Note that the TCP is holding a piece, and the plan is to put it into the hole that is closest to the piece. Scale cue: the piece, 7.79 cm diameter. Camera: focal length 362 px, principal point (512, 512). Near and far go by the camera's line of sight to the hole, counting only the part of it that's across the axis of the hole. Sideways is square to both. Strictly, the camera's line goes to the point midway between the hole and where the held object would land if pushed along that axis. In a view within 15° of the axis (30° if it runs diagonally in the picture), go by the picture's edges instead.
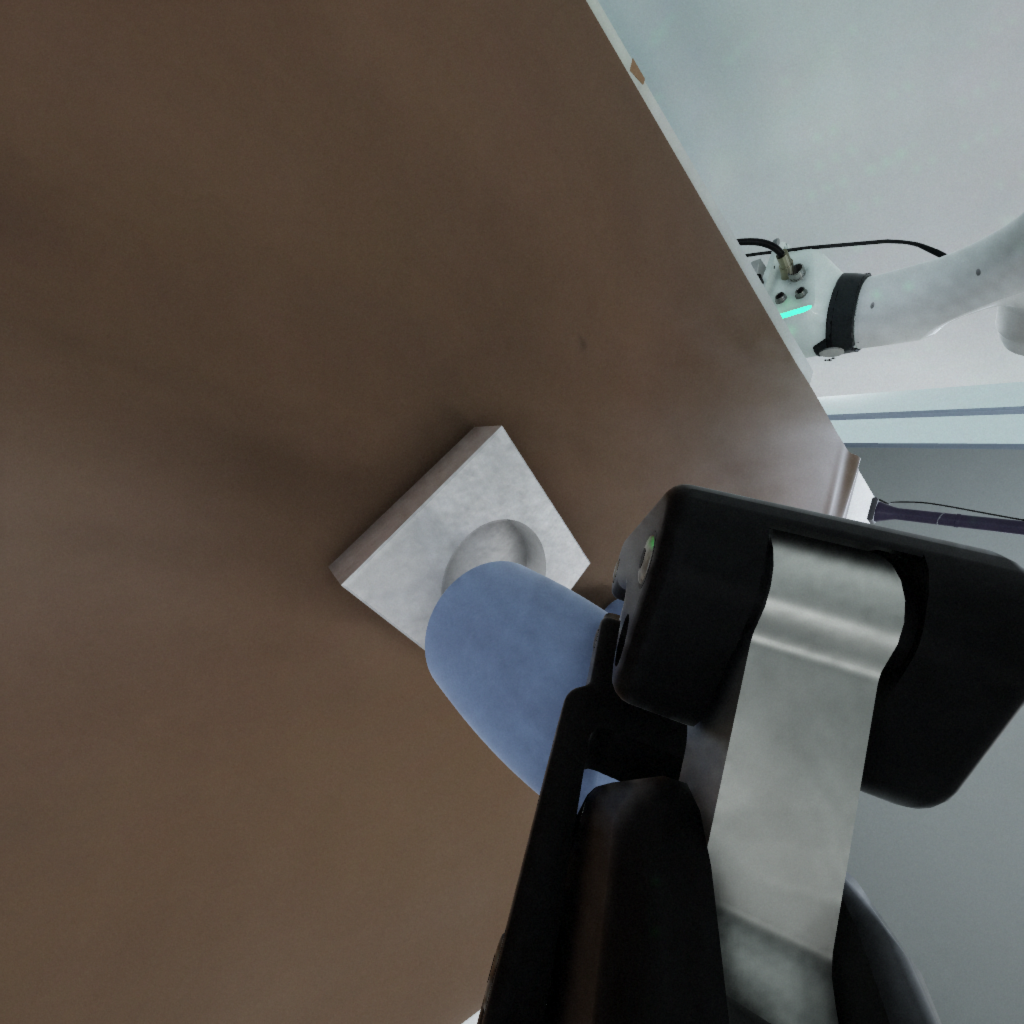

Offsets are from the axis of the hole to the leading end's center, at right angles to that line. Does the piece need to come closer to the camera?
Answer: No.
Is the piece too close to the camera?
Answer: Yes.
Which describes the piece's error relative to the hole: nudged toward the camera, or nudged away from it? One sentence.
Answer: It's nudged toward the camera.
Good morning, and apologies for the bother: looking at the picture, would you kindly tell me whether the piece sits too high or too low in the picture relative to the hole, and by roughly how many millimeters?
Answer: Too low, by 26 mm
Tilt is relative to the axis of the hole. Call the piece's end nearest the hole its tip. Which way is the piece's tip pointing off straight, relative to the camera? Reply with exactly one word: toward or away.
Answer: away
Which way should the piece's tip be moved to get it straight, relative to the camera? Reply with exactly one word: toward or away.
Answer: toward
